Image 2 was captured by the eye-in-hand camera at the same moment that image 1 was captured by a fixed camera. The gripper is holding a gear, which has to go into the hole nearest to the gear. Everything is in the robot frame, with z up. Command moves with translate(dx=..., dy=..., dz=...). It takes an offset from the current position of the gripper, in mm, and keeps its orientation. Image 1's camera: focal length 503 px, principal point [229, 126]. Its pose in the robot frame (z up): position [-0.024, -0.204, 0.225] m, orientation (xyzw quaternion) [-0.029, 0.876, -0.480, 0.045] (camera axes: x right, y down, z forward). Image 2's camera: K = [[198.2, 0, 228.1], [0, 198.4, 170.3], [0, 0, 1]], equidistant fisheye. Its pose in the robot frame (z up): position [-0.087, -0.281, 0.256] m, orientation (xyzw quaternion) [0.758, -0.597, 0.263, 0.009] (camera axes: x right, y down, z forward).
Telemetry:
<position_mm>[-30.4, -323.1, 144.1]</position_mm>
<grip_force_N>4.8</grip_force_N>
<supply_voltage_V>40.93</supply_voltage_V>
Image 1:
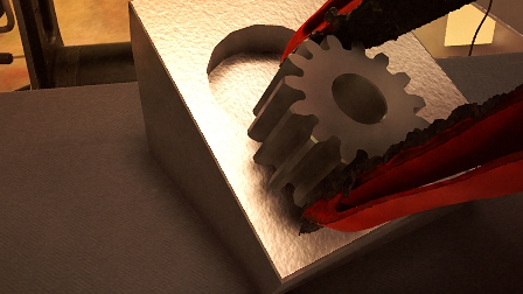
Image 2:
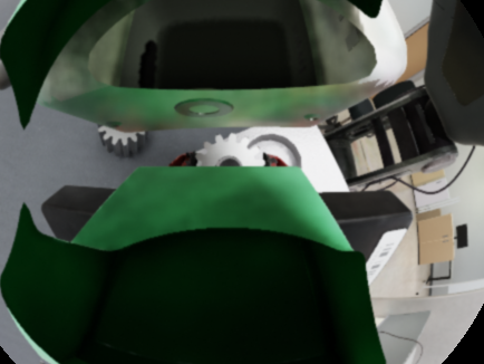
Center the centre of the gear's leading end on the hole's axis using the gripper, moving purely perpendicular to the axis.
translate(dx=10.4, dy=-25.1, dz=15.7)
